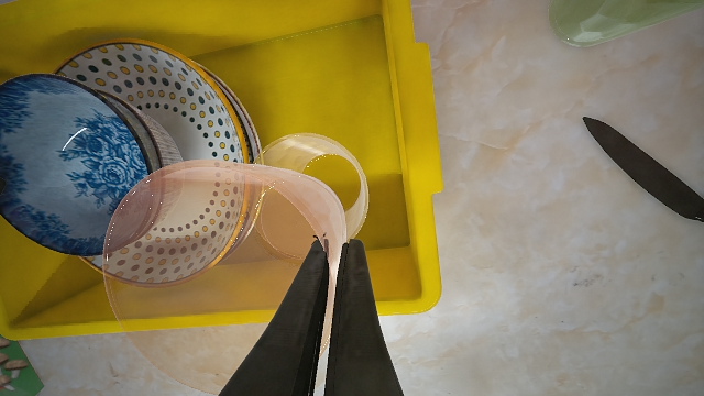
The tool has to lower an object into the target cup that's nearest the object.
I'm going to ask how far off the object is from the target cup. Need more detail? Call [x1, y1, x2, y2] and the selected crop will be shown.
[190, 50, 460, 320]
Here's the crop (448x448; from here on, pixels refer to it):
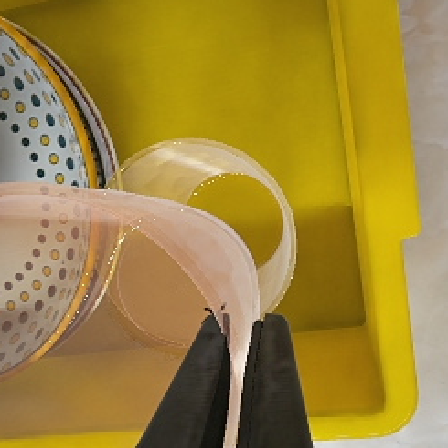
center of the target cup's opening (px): x=190, y=245
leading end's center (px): x=181, y=284
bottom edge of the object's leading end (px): x=183, y=357
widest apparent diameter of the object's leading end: 156 px
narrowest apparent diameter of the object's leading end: 145 px
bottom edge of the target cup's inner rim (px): x=193, y=341
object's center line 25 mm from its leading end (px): x=158, y=301
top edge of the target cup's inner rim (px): x=188, y=142
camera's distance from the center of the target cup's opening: 18.1 cm
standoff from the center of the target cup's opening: 2.8 mm
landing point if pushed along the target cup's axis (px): x=183, y=282
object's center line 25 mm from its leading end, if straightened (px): x=158, y=300

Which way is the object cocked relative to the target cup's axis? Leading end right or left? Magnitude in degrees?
left, 0.1 degrees

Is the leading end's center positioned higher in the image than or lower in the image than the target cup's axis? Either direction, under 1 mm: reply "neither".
lower

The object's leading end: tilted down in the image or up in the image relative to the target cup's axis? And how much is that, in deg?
up, 0.7 degrees

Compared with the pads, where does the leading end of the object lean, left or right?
right

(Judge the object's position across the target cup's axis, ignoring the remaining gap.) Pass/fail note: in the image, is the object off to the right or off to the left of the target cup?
Off to the left

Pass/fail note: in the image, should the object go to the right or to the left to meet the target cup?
To the right
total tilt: 0.7 degrees
